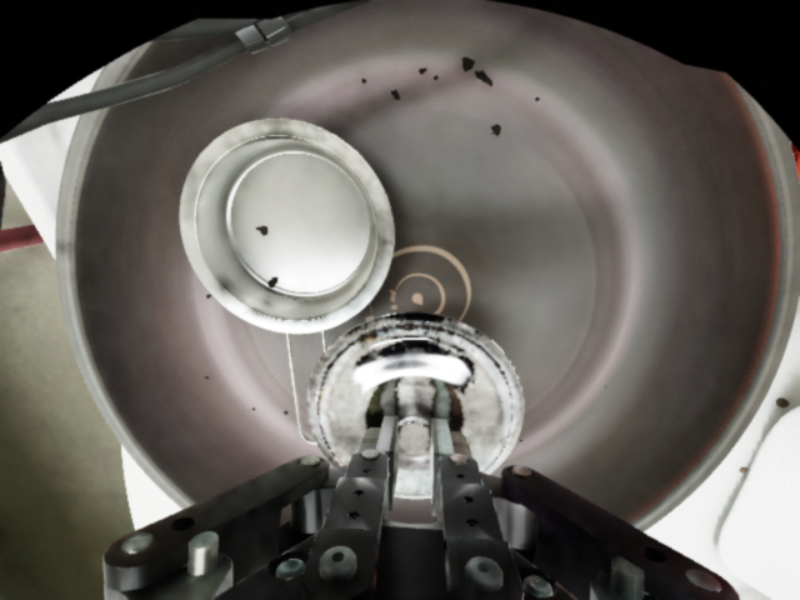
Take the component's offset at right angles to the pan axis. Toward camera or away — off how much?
32.5 mm away from the camera.
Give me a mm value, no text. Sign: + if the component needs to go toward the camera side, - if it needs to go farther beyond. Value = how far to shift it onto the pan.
32.5
